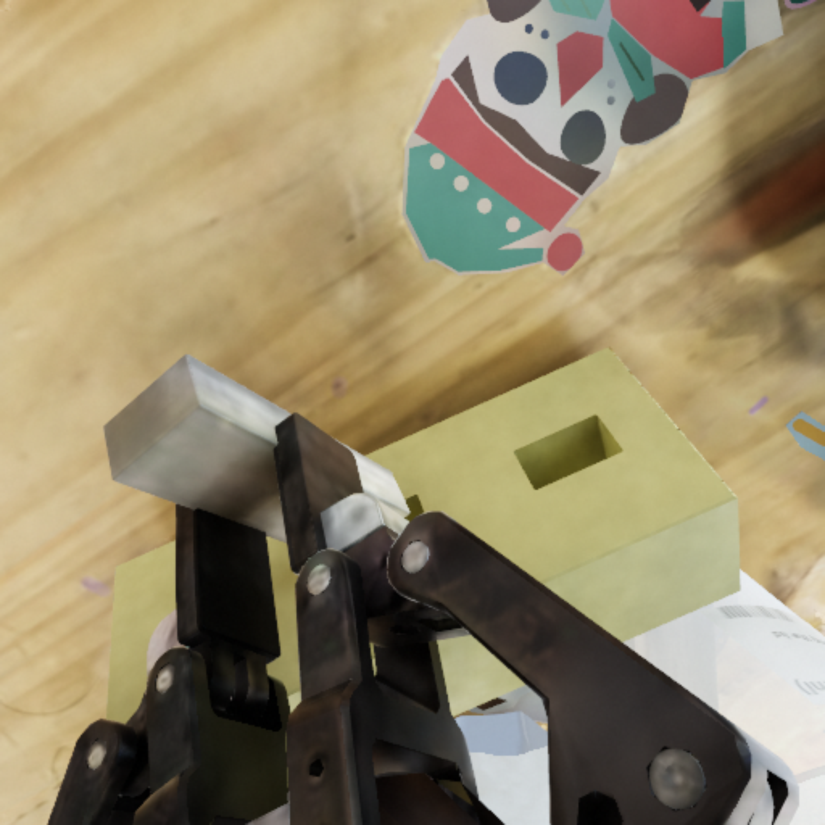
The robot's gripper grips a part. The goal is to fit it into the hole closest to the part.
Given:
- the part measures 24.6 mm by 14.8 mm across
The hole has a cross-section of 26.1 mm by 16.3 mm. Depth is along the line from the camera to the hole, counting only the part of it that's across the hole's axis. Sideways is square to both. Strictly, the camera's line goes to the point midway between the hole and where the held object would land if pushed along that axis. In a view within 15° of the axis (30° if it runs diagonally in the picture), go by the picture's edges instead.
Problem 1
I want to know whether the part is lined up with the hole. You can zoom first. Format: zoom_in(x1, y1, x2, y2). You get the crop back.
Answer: zoom_in(160, 120, 610, 570)
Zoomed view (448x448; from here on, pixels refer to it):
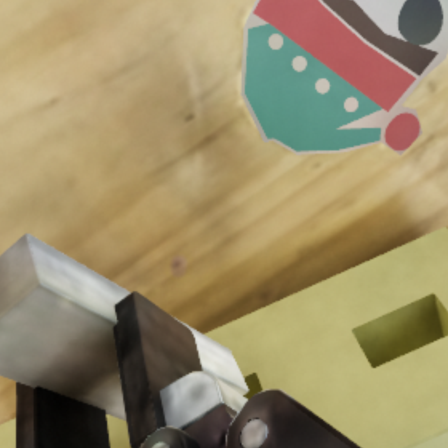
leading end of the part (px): (206, 395)
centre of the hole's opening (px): (221, 410)
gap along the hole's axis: 6.8 mm
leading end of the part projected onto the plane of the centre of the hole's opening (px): (214, 409)
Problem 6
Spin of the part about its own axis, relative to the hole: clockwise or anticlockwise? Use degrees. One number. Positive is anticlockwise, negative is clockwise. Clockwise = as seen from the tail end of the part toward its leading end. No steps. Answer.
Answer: 1.8
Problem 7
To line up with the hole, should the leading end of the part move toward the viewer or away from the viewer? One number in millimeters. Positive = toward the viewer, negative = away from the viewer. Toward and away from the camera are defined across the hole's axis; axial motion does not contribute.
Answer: 1.8
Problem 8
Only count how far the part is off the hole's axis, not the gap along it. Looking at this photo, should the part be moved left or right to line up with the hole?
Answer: It should be moved right.
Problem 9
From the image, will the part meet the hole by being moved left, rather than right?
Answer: No
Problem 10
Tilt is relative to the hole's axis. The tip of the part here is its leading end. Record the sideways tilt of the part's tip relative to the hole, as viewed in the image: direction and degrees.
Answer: Right, 19.8°
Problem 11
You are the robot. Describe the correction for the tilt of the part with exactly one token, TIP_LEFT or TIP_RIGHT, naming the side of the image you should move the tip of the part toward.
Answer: TIP_LEFT
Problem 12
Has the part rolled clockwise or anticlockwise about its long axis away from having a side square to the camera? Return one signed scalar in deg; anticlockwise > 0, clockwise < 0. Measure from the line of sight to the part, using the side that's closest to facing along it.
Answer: -34.9
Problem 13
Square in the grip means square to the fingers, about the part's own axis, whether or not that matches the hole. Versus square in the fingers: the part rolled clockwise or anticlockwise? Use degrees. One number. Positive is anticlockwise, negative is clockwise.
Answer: 4.1
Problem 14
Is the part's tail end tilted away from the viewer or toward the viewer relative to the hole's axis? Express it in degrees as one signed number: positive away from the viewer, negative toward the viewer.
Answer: -9.5
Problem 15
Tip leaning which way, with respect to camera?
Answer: Away from the camera.
